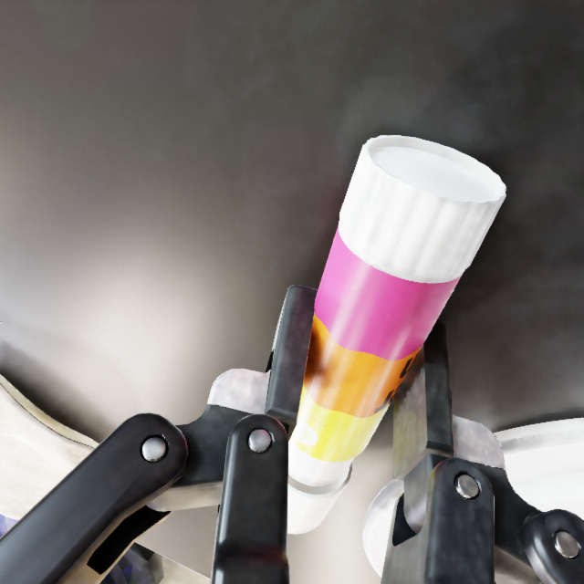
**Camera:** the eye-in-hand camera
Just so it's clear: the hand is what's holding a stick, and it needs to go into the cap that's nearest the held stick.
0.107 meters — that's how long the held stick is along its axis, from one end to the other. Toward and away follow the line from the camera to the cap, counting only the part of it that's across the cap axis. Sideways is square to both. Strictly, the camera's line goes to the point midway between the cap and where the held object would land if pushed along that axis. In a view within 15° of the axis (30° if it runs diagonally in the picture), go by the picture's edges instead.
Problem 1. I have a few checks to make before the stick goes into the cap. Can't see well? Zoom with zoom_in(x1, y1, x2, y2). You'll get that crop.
zoom_in(200, 230, 530, 560)
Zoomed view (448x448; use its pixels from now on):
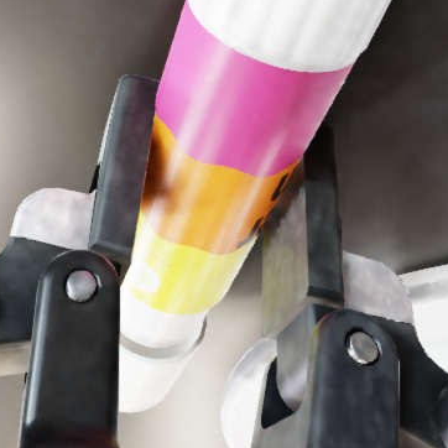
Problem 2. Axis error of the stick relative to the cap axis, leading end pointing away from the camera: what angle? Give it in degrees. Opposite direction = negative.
0
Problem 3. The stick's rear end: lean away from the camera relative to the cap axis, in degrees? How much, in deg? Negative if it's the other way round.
0
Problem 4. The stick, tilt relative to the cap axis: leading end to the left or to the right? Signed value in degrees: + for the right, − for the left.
2
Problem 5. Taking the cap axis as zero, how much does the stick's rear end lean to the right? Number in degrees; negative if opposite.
-2
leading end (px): [151, 303]
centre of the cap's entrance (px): [151, 304]
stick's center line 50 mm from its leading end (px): [207, 172]
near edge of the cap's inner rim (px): [128, 350]
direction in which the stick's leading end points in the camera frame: [-0.20, 0.76, 0.62]
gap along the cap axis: 0.6 mm
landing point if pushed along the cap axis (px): [150, 304]
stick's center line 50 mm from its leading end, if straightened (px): [213, 175]
